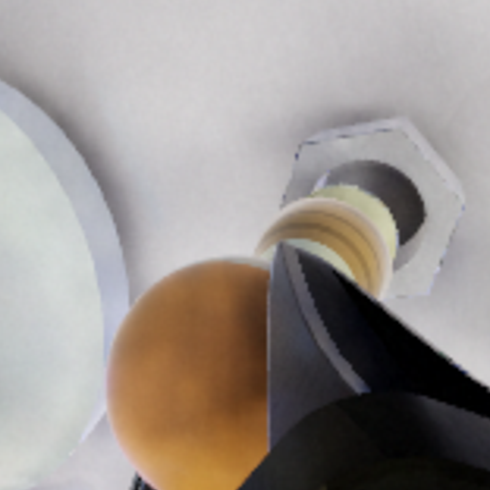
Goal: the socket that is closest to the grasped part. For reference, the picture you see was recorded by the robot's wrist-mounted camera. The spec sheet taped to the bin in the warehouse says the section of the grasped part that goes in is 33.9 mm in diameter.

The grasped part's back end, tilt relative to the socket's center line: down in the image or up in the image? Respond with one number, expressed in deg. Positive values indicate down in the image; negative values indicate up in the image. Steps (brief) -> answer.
Leading end at (343,237)
50 mm back along its center line: (288,310)
If it were straight, that would be at (311,295)
The difference has a component of 17.4 px down in the image
At about 4.54 px/mm, that's 17.4 / 4.54 = 3.8 mm
Its back end leans asin(3.8 / 50) = 4° that way, so its leading end points up in the image
Final answer: 4

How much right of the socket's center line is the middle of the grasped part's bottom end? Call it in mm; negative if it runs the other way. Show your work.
Leading end at (343,237), socket at (365,219)
Gap along the axis ≈ 12.3 mm
Pushed straight in, it lands at (348,227)
Its miss has a component of 17.2 px left
Scale that way ≈ 3.48 px/mm
Offset = 17.2 / 3.48 = 4.9 mm
Final answer: -4.9
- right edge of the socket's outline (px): (426,223)
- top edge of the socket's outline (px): (367,159)
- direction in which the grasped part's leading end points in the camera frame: [0.29, -0.45, 0.85]
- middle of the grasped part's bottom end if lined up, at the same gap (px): (361,229)
